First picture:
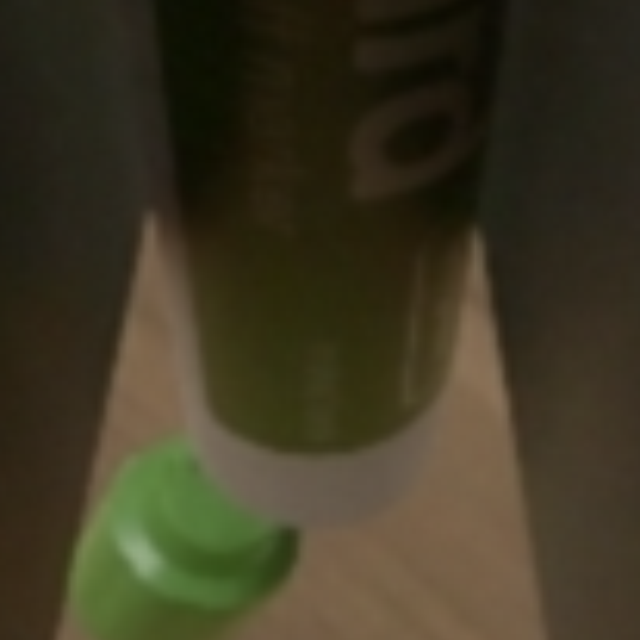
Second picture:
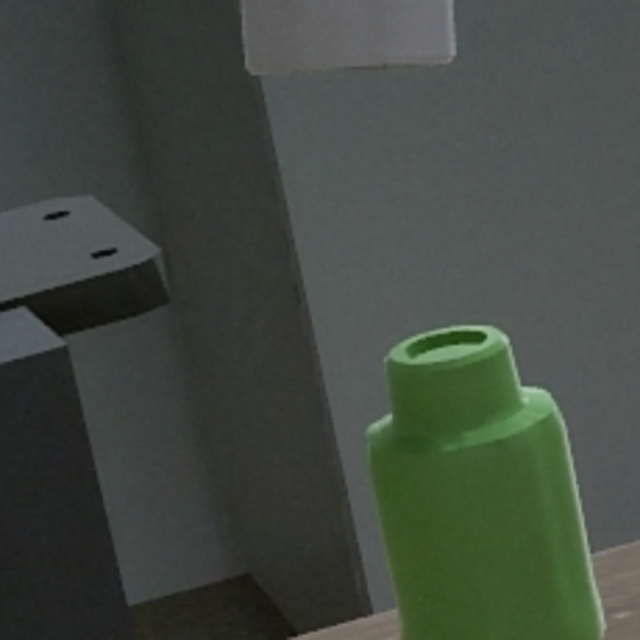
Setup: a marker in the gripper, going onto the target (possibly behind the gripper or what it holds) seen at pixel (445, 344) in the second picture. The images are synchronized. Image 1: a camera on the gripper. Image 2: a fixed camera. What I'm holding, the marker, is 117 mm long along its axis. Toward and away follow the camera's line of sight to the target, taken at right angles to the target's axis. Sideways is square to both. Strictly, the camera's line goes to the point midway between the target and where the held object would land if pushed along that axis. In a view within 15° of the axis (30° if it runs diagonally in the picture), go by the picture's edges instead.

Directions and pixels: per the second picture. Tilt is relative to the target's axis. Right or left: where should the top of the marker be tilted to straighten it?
left
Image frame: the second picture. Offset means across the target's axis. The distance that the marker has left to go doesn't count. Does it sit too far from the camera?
Yes.
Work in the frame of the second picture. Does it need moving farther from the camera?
No.
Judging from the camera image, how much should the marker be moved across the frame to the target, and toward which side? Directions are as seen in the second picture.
3.1 mm toward the right
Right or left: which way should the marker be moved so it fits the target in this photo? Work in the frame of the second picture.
right
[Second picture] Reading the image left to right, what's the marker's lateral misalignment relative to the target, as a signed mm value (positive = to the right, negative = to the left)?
-3.1 mm
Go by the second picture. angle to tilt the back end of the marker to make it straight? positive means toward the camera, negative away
+14°
